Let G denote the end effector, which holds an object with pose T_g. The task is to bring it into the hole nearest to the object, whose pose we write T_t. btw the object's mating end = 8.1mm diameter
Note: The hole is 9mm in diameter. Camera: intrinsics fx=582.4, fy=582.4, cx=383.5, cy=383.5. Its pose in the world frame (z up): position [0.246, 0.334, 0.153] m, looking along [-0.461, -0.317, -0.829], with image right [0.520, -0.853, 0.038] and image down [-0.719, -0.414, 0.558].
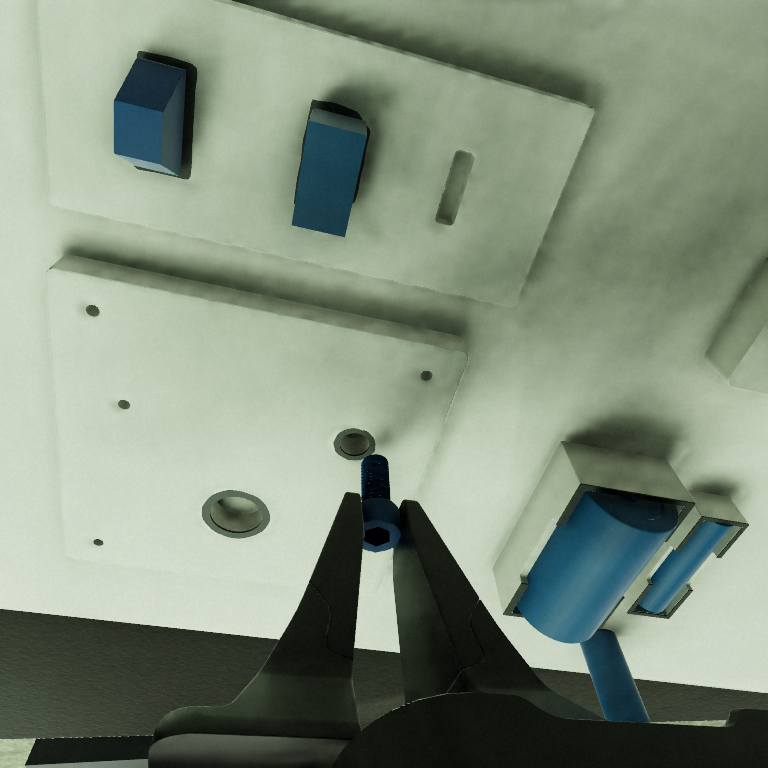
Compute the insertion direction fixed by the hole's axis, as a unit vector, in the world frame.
[0.00, 0.00, -1.00]
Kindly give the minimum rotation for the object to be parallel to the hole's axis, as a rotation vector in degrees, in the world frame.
[0, 1, 0]
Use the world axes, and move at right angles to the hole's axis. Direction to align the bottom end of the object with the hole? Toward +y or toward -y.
+y
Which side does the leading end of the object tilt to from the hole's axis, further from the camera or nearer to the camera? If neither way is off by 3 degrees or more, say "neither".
neither
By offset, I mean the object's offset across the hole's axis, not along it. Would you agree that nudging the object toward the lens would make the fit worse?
No
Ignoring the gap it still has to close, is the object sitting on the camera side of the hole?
No
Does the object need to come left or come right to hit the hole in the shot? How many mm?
Left, 6.0 mm
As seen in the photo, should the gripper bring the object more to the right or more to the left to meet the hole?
It should bring it more to the left.
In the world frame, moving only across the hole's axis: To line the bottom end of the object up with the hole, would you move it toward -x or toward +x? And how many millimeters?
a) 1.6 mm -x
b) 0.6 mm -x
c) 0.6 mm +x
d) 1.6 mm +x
a
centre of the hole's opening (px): [354, 444]
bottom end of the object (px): [374, 463]
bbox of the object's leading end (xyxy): [360, 452, 388, 473]
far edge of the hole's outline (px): [354, 456]
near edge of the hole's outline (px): [354, 433]
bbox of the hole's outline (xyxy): [339, 433, 369, 456]
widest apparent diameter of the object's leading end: 28 px
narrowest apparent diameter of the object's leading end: 20 px
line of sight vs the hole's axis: 40 degrees
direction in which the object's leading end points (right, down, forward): [-0.04, -0.57, 0.82]
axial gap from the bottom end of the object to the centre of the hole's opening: 6.5 mm
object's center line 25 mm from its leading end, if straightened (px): [377, 526]
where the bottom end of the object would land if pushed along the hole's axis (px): [374, 449]
